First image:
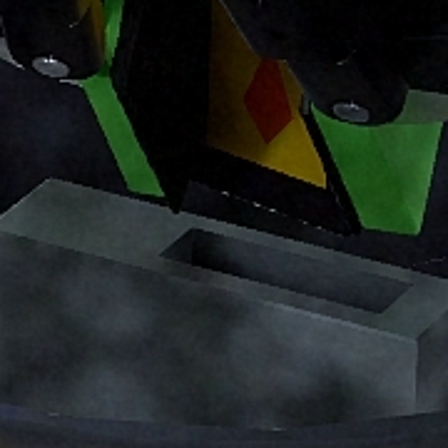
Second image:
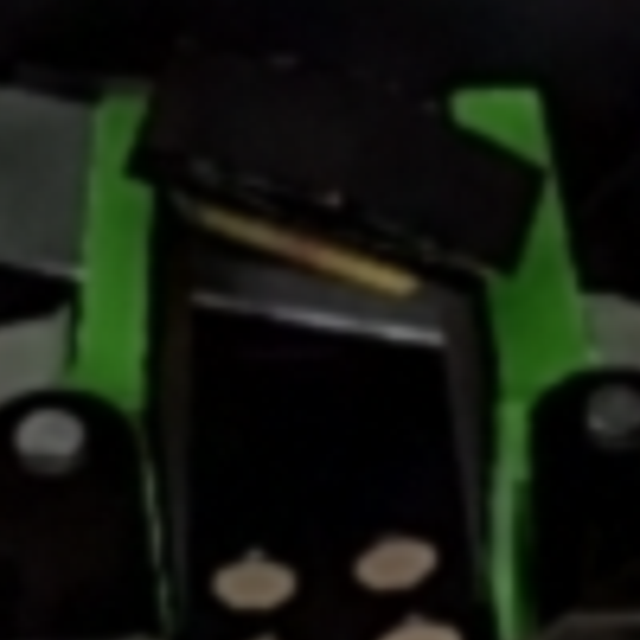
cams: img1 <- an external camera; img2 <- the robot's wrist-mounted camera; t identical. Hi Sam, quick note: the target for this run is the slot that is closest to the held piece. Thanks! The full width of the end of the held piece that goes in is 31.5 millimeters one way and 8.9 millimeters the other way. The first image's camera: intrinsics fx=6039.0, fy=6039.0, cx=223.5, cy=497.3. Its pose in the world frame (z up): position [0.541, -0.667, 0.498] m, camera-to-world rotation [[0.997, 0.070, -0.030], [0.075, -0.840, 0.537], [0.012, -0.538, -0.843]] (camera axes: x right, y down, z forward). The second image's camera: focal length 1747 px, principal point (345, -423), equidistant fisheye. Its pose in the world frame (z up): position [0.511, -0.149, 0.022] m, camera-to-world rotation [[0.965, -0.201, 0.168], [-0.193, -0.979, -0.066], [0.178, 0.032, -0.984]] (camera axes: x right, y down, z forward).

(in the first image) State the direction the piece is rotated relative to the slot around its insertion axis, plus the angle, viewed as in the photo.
clockwise, 10°

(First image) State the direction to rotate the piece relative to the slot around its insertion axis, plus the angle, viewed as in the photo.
counterclockwise, 10°

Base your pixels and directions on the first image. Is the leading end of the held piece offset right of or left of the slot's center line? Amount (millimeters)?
Left, 0.6 mm

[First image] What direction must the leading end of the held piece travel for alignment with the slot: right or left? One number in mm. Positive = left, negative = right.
-0.6

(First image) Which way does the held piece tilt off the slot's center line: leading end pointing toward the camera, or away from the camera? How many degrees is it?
0°

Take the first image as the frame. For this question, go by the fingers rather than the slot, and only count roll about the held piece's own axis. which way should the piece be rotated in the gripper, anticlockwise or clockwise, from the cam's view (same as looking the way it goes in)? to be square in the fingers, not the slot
anticlockwise

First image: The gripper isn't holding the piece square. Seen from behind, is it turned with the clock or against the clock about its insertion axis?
It's turned with the clock.
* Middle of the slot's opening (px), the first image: (285, 270)
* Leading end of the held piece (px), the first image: (282, 198)
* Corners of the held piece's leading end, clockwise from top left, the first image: (183, 179), (221, 159), (383, 218), (345, 239)
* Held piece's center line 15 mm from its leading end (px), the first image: (287, 92)
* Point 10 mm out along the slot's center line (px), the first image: (287, 200)
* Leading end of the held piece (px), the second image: (315, 223)
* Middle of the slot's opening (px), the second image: (318, 228)
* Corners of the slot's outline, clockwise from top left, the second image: (169, 154), (483, 208), (468, 299), (152, 245)
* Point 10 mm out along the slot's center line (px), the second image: (321, 221)
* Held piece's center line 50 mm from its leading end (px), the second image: (342, 165)
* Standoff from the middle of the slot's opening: 10.3 mm
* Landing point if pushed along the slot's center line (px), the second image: (313, 230)
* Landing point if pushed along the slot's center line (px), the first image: (280, 270)
